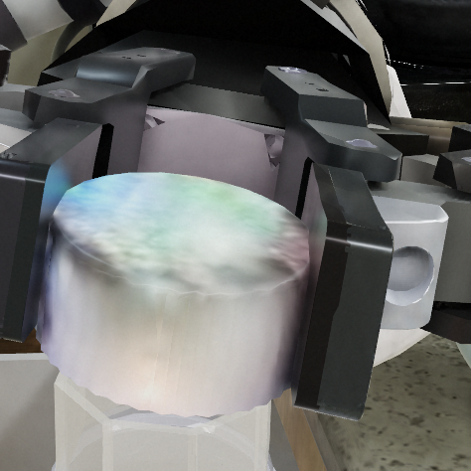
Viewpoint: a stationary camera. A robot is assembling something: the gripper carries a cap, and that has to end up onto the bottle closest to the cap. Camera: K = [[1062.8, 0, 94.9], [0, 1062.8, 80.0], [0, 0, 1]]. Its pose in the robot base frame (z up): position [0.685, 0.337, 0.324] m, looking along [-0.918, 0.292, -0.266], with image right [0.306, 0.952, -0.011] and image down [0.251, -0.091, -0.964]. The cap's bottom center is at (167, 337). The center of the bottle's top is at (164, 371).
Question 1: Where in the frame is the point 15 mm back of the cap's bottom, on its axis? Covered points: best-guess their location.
(182, 229)
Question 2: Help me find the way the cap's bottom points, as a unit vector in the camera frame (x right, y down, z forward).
[-0.10, 0.95, 0.30]
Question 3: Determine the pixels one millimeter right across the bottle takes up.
7.9
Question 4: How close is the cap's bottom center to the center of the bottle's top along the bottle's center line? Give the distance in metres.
0.0045 m
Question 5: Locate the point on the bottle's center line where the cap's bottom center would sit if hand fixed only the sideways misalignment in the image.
(165, 339)
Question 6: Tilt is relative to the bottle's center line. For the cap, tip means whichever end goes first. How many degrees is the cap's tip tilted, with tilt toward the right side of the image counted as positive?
-7°
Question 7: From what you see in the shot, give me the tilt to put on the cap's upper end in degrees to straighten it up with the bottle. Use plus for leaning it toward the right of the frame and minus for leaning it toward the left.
-7°
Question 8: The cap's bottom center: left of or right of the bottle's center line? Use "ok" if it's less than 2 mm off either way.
ok
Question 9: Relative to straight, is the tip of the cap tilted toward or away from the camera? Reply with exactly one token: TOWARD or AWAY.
AWAY
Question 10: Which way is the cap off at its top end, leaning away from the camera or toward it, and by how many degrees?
Toward the camera, 2°
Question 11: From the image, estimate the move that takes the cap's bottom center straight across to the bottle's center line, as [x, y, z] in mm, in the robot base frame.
[0.3, -0.4, 0.0]
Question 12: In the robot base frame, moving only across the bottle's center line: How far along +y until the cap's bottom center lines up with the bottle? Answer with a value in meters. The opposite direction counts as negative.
-0.0004
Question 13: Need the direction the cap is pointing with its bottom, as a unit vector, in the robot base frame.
[-0.07, -0.10, -0.99]
